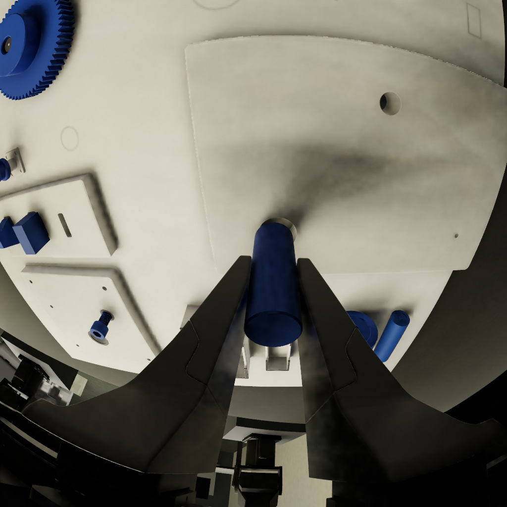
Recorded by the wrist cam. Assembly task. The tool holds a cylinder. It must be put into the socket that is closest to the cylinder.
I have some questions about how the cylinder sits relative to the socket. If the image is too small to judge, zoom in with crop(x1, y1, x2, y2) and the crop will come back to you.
crop(170, 170, 380, 380)
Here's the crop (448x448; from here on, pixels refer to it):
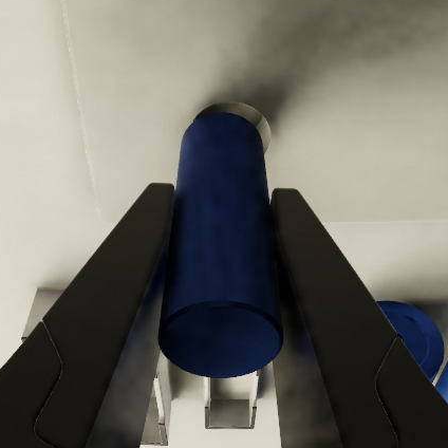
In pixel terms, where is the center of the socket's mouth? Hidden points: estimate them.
(229, 137)
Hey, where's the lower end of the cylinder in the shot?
(221, 147)
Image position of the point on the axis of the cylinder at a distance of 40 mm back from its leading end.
(221, 295)
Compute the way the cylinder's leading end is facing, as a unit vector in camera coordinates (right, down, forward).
[0.07, -0.57, 0.82]
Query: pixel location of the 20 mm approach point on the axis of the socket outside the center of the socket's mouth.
(231, 198)
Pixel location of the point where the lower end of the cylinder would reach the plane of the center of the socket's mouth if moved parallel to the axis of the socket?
(221, 136)
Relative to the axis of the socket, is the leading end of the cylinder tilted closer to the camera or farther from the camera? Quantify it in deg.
farther, 2°
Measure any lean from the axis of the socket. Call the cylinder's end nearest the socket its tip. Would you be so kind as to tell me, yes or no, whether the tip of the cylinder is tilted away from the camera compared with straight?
Yes
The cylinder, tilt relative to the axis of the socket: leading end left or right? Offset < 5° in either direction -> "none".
none
